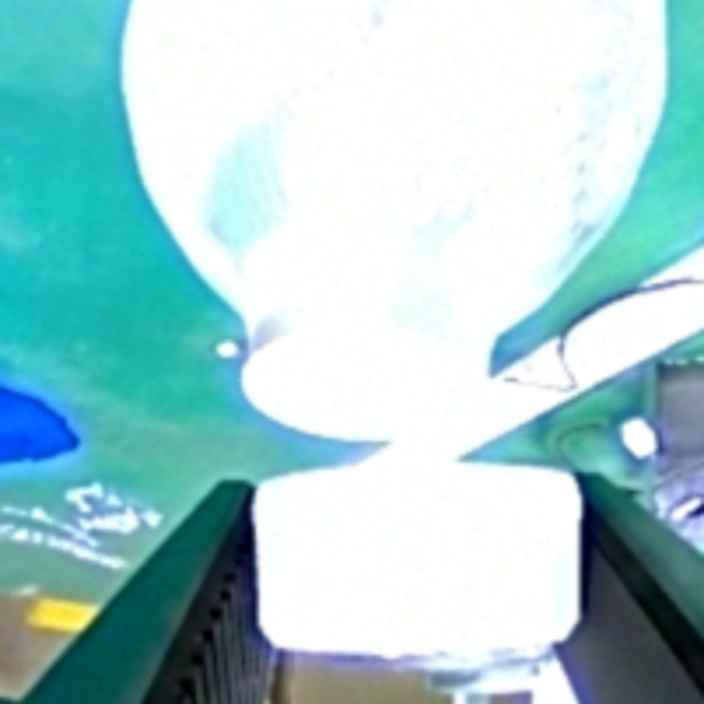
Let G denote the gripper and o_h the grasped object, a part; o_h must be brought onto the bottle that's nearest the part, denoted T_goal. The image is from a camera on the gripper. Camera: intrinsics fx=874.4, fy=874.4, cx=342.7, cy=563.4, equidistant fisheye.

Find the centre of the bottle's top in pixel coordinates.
[365, 389]
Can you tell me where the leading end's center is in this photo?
[416, 486]
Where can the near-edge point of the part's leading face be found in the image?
[426, 463]
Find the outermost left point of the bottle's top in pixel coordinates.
[244, 386]
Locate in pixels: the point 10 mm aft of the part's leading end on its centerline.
[418, 576]
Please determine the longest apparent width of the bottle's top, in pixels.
242
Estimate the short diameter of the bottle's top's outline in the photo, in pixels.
109
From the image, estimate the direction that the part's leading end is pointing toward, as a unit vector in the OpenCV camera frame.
[-0.02, -1.00, 0.03]
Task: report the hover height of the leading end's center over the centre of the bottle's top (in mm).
14.7
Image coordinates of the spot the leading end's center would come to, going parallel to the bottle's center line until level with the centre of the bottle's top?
[419, 369]
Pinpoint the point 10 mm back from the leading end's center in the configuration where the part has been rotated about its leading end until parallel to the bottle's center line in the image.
[413, 573]
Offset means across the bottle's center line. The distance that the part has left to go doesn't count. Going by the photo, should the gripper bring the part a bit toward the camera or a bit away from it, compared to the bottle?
A bit away from the camera, 6.0 mm.
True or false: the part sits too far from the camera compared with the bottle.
False
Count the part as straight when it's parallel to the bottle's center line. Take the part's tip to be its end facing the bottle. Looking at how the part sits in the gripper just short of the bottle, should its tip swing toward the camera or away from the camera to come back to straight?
Its tip should swing 14° away from the camera.
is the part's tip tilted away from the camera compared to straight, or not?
no
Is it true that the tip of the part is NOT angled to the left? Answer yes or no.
no
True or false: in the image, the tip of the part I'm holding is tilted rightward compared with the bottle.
False
